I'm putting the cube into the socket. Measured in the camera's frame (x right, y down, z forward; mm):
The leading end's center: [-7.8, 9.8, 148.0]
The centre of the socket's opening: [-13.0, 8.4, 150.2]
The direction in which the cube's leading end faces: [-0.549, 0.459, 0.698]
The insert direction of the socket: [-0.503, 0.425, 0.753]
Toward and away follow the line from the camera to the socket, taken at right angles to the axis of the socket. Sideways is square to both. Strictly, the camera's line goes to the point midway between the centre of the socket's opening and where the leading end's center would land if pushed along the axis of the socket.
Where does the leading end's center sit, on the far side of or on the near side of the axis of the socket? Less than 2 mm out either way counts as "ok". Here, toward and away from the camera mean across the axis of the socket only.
ok
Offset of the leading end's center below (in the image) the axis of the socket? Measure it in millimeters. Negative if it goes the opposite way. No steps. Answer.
4.5
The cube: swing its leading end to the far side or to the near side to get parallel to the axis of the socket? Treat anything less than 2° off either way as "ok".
far side
